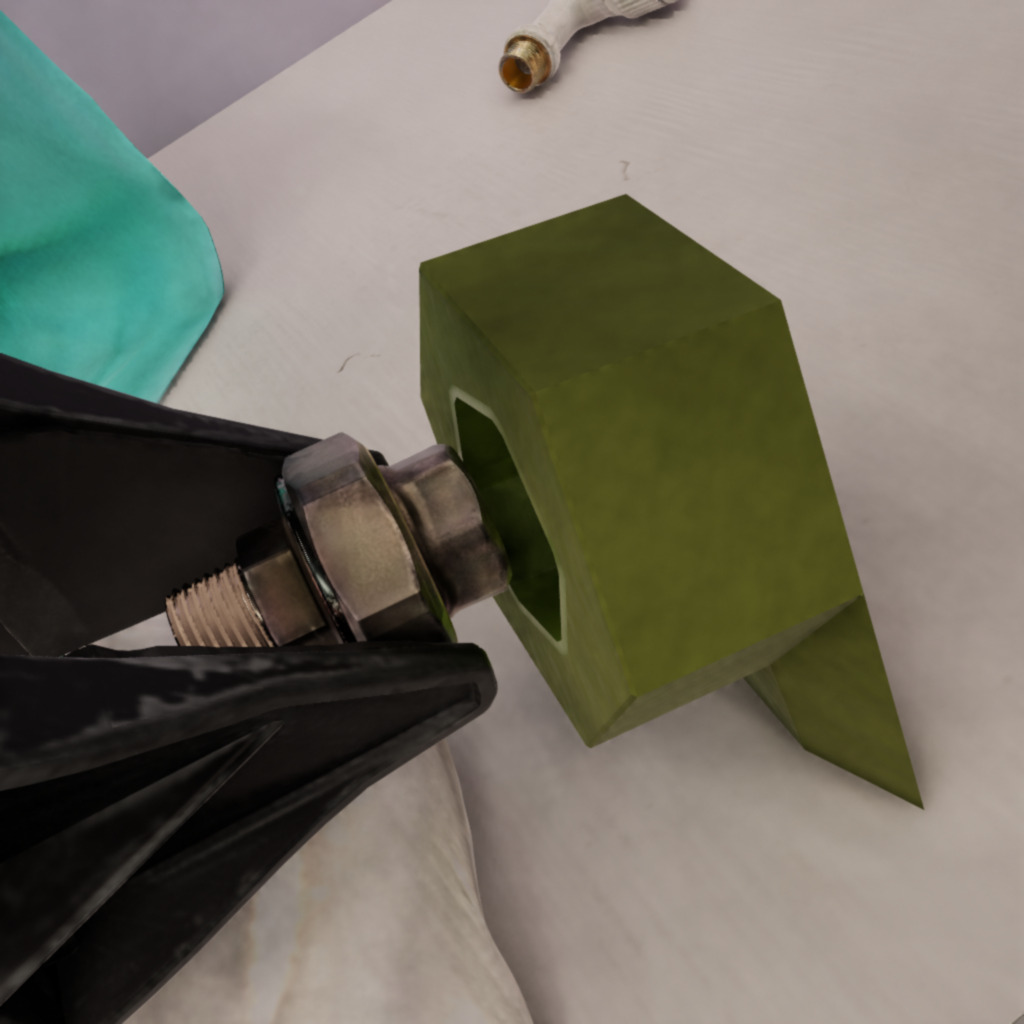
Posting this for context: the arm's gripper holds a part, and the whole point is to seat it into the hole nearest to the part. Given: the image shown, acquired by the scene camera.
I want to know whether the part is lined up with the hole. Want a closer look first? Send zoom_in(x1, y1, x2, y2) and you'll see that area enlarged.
zoom_in(80, 190, 640, 750)
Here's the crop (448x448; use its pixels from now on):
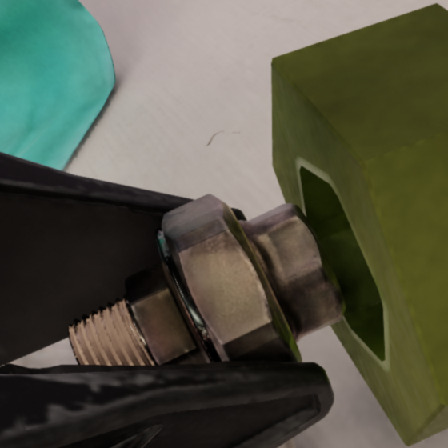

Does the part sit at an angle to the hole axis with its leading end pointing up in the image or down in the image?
Up

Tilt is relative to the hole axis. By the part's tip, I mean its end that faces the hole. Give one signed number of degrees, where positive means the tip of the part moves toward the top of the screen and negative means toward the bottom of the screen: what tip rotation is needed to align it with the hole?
-4

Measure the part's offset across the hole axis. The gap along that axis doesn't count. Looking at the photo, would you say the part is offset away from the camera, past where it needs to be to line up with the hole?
No

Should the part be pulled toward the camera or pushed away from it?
pushed

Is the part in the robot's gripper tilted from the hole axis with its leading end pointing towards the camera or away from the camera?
Towards

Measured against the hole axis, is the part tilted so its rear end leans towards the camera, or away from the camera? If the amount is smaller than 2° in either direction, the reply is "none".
Away

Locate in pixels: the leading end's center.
(319, 257)

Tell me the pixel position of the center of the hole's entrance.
(341, 263)

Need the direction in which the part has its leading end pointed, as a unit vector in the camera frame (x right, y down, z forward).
[0.89, -0.43, 0.13]

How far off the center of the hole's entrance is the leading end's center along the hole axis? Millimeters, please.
4.4 mm

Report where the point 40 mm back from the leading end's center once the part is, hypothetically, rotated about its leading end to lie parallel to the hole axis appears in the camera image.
(136, 330)

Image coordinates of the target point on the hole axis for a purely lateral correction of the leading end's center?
(322, 270)

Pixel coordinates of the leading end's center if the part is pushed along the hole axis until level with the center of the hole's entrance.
(339, 249)
